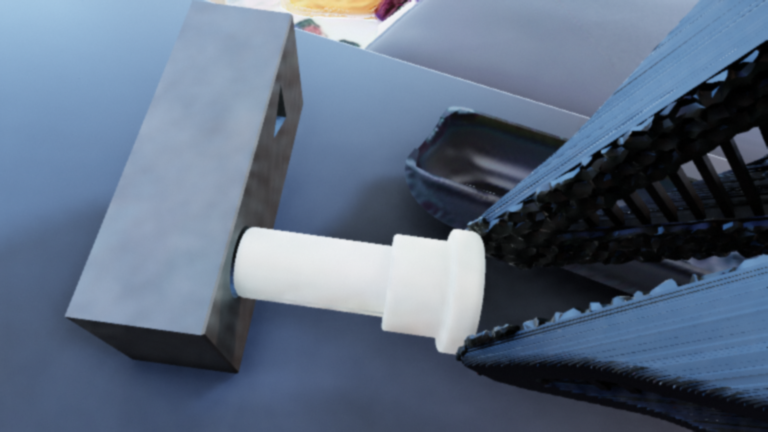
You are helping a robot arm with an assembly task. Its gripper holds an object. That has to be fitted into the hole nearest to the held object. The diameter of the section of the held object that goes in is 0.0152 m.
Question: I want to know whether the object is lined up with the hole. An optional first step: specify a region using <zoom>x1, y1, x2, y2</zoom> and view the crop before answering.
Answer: <zoom>140, 0, 550, 410</zoom>
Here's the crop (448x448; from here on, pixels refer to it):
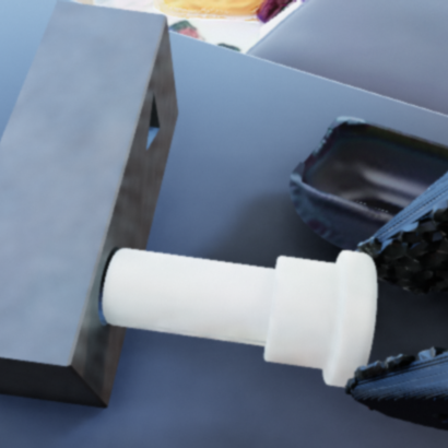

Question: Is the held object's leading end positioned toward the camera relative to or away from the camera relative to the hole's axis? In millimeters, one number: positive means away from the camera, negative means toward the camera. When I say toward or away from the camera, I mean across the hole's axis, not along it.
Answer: -5.5

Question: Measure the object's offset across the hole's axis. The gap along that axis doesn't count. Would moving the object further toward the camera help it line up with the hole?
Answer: No

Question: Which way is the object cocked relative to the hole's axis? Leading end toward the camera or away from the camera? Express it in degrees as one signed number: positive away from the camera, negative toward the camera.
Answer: 0

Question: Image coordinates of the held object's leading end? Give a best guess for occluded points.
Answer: (112, 285)

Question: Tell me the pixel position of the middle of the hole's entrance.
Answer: (110, 285)

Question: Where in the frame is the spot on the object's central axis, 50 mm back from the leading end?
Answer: (361, 320)

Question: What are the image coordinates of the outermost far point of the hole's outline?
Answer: (120, 287)

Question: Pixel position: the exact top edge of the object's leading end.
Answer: (119, 247)

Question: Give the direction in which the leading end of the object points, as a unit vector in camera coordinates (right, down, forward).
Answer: [-0.99, -0.14, 0.00]

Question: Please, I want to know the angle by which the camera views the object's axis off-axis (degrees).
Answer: 76°

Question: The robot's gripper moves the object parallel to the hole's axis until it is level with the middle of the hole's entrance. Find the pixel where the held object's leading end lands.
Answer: (104, 284)
